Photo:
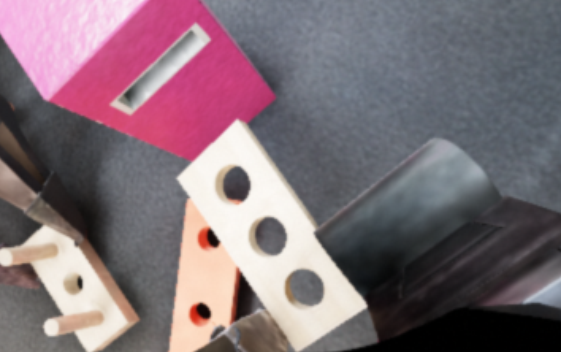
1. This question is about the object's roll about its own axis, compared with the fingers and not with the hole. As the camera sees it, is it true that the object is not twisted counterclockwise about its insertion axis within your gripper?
No
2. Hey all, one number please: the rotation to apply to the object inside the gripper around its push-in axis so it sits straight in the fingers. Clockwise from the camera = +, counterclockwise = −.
8.4°
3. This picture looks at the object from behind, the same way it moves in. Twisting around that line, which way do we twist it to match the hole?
Clockwise.
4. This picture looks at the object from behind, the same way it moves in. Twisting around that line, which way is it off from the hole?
Counterclockwise.
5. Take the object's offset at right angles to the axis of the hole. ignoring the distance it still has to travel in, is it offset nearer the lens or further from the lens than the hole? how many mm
further from the lens, 3.1 mm
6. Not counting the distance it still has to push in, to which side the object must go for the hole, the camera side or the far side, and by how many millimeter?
To the camera side, 3.1 mm.
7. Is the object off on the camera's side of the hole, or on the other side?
the other side
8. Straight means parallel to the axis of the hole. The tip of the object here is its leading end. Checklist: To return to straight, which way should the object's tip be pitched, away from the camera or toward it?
The tip should be pitched 2.3° away from the camera.
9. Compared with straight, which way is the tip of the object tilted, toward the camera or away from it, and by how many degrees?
Toward the camera, 2.3°
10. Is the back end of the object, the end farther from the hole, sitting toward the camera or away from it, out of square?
Away from it
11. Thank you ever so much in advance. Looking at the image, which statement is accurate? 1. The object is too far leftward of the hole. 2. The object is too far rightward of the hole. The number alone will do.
1
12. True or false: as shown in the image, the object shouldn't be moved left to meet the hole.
True
